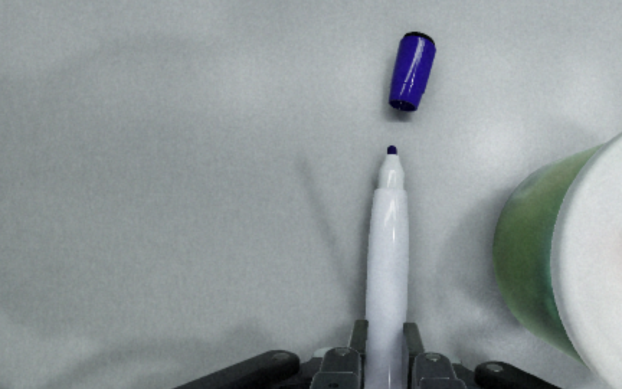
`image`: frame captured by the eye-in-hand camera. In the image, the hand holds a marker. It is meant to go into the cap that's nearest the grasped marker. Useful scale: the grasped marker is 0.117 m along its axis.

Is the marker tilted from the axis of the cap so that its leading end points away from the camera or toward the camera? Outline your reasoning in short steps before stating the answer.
If it were straight, the marker would be seen about 76° from end-on
It's seen about 71° from end-on
Its back end leans 76 - 71 = 5° toward the camera, so its leading end points away from the camera
Final answer: Away

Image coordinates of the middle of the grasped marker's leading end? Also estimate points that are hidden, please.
(391, 146)

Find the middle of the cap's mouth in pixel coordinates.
(402, 105)

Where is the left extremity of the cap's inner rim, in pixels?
(389, 102)

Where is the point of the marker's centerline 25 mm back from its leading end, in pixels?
(389, 197)

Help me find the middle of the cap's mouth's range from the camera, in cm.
18.1 cm

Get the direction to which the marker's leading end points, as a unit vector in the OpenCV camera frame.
[0.04, -0.99, 0.13]

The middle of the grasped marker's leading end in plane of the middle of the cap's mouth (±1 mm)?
No

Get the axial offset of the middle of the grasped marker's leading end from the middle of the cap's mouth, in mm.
19.5 mm

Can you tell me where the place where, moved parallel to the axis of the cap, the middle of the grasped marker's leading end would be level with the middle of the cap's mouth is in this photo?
(401, 107)

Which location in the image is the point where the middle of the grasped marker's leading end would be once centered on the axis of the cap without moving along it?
(392, 145)
